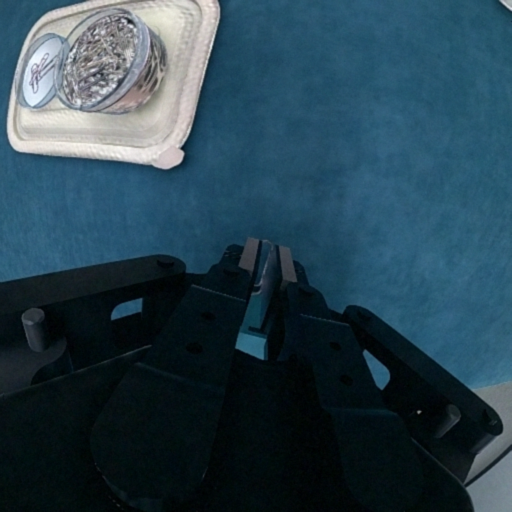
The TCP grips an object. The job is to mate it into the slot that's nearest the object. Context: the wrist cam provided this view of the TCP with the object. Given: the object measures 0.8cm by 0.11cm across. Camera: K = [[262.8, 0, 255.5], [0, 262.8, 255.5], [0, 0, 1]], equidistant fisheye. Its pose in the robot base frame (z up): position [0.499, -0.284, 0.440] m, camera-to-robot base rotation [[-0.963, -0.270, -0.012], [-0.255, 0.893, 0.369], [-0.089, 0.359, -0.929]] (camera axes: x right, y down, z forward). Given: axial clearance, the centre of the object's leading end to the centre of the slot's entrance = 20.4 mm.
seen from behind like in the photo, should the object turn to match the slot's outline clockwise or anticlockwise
clockwise
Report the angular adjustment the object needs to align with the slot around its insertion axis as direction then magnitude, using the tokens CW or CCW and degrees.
CW 14.0
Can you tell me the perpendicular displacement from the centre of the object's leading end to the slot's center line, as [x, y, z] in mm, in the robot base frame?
[-8.2, 0.0, 0.1]
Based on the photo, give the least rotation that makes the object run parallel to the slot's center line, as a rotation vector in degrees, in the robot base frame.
[-4, 0, 0]
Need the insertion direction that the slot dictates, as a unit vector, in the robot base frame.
[0.00, 1.00, 0.00]
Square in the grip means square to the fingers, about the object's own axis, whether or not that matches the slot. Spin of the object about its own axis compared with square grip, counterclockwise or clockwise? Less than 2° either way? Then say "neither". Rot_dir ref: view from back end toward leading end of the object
counterclockwise
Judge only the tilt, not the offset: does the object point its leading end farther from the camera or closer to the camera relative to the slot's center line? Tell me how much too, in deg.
closer, 4.1°
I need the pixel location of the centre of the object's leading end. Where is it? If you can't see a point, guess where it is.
(252, 294)
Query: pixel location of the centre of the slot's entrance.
(258, 330)
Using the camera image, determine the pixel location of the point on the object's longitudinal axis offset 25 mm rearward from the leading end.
(266, 247)
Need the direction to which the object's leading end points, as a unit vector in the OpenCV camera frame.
[-0.26, 0.92, 0.30]
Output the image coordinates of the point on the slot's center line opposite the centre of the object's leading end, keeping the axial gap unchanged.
(268, 299)
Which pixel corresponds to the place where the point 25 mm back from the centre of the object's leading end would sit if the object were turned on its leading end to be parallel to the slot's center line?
(266, 248)
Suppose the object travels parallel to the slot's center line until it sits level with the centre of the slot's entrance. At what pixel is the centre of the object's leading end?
(242, 326)
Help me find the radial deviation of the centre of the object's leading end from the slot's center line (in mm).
8 mm
